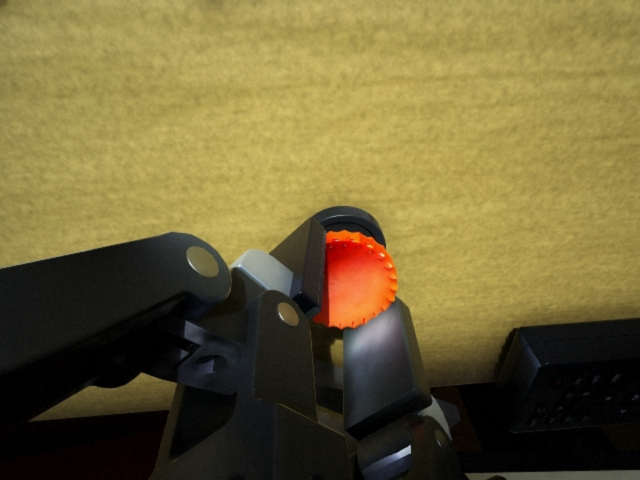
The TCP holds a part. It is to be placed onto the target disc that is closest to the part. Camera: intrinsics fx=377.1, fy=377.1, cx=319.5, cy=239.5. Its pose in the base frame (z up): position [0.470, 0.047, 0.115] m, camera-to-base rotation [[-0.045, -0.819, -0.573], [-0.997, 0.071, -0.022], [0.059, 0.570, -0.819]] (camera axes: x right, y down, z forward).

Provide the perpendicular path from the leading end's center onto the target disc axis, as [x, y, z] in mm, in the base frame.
[-6.3, -1.8, 0.0]

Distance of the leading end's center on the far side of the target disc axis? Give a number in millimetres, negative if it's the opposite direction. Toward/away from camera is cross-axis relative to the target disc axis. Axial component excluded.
-6.5

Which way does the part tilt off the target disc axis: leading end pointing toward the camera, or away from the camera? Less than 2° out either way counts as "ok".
Away

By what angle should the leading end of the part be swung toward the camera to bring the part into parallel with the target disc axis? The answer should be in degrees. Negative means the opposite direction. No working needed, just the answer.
8

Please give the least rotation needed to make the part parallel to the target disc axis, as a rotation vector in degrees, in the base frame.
[7, -7, 0]

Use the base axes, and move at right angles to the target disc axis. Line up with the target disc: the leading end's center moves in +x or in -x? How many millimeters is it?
-x, 6.3 mm

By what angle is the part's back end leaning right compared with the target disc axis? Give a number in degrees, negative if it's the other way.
-6

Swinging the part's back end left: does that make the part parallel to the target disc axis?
No

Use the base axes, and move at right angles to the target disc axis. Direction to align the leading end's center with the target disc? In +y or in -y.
-y
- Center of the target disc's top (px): (342, 253)
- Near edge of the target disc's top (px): (335, 215)
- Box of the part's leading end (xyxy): [291, 229, 395, 316]
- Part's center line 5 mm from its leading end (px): (342, 285)
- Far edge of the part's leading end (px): (349, 316)
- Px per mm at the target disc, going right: 2.8
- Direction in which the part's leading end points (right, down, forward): [0.06, -0.47, 0.88]
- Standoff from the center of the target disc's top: 19.8 mm
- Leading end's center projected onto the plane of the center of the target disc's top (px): (336, 239)
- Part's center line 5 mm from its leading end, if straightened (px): (344, 286)
